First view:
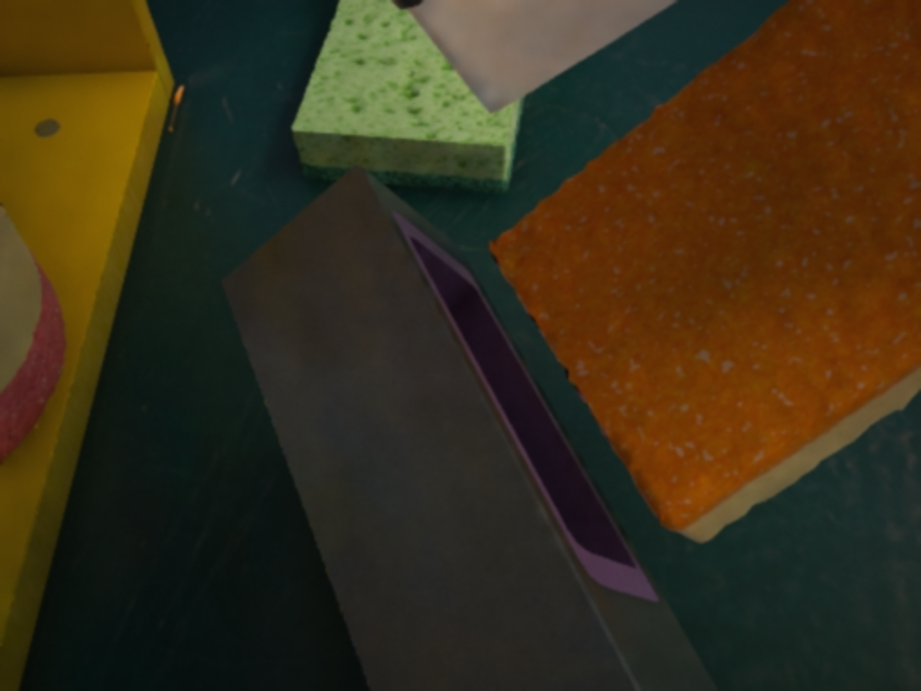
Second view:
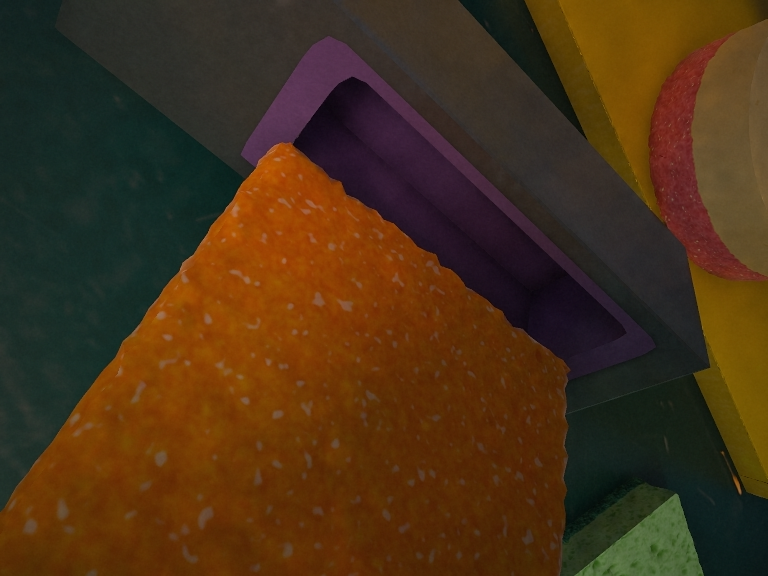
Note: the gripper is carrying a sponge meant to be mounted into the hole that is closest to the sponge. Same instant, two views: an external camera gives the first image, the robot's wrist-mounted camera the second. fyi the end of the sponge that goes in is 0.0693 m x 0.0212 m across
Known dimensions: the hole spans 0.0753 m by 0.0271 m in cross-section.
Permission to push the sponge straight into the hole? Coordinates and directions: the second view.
No. Shift the sponge 7.3 mm right. Then guide it straight in.
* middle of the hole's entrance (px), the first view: (516,393)
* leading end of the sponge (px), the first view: (584,390)
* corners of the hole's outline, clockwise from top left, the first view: (406,232), (473,284), (640,573), (576,545)
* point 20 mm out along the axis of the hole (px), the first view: (600,329)
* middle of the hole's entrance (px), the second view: (455,252)
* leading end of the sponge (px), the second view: (407,284)
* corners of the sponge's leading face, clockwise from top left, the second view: (286,131), (571,361), (493,393), (232,202)
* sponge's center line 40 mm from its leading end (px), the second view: (343,483)
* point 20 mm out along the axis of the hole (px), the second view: (437,326)
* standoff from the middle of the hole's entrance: 10.3 mm
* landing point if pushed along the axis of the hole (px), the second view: (418,249)
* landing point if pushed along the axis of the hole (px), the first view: (541,421)
